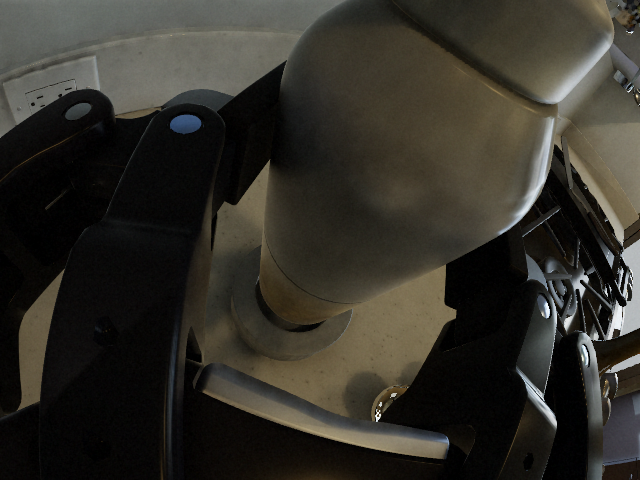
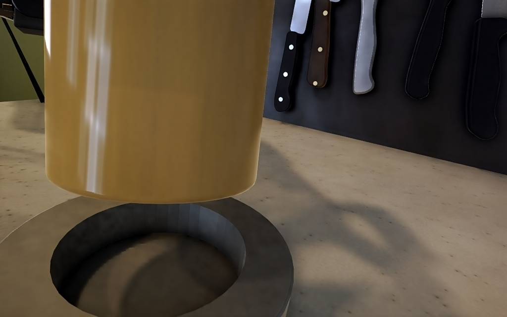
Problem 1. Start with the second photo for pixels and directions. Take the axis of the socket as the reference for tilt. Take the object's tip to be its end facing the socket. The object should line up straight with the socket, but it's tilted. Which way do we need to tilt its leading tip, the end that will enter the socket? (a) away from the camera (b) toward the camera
a
